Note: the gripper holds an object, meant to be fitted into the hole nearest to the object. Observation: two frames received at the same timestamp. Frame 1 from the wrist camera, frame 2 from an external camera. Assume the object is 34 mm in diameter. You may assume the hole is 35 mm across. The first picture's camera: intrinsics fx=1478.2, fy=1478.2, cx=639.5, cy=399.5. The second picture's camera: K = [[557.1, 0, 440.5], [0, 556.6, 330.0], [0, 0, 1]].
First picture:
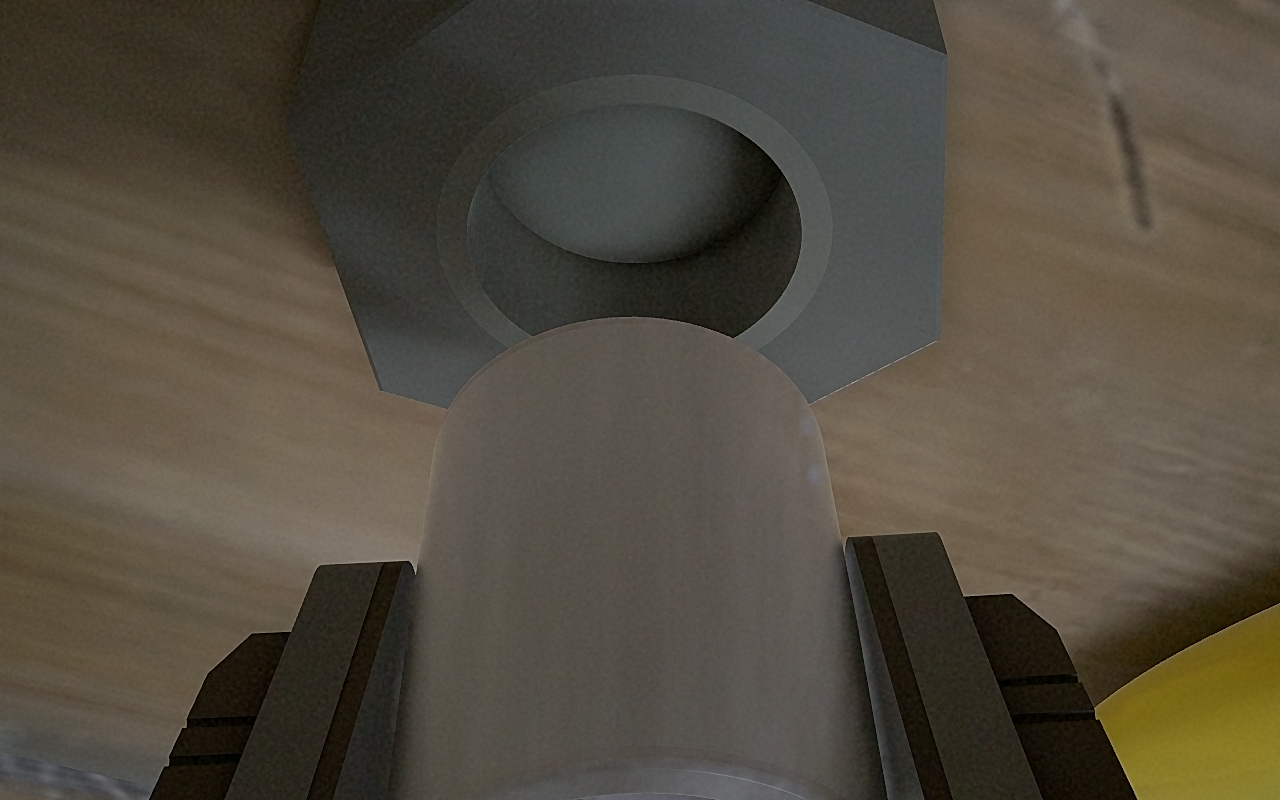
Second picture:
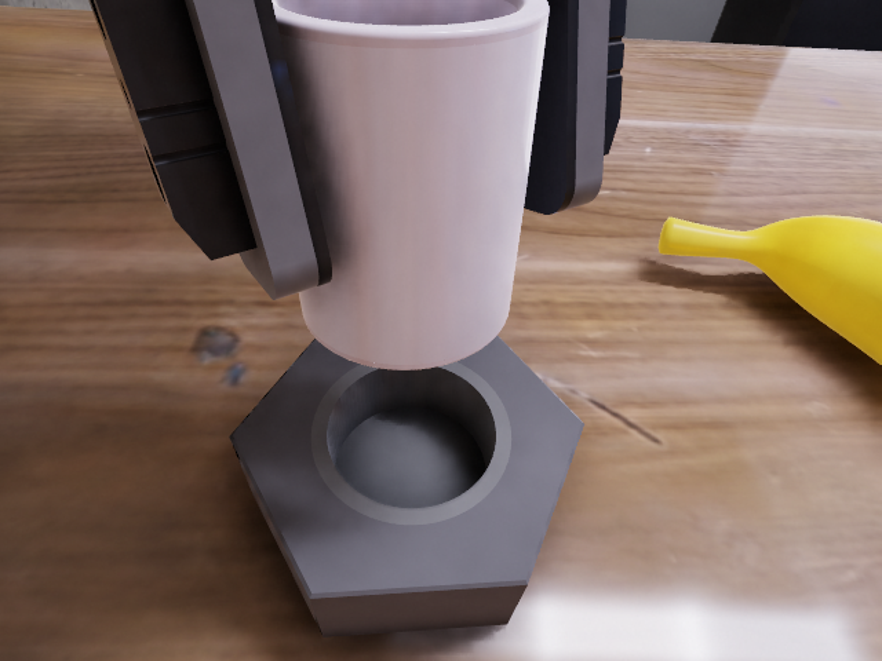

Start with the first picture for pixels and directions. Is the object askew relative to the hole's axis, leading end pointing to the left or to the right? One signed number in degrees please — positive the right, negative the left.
-1
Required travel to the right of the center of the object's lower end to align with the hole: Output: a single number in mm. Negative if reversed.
0.4
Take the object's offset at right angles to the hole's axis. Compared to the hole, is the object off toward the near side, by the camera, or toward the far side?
Toward the near side, 3.2 mm.
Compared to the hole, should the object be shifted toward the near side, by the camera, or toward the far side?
Toward the far side, 3.2 mm.
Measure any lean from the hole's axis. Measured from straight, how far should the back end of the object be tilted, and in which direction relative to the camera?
7°, away from the camera
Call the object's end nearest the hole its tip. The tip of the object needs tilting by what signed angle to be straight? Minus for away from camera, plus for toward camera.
+7°
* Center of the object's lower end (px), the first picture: (629, 472)
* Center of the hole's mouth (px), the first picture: (634, 243)
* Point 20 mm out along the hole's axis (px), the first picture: (633, 378)
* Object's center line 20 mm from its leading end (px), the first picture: (633, 647)
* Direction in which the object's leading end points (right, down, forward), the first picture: [-0.02, -0.63, 0.78]
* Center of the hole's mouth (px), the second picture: (412, 428)
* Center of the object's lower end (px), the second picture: (406, 299)
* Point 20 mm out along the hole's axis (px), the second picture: (414, 368)
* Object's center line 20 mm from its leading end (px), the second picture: (404, 187)
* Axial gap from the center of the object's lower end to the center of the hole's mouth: 34.8 mm
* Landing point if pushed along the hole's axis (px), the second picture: (404, 417)
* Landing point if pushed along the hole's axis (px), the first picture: (630, 219)
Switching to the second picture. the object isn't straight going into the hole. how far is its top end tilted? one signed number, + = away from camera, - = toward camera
+6°
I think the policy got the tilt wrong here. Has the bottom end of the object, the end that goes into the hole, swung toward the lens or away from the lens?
toward
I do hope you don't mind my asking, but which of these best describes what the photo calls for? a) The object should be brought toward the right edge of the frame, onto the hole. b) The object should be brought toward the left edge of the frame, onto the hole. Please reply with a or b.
a
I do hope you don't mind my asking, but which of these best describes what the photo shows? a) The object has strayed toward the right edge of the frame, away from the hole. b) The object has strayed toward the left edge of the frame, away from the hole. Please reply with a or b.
b
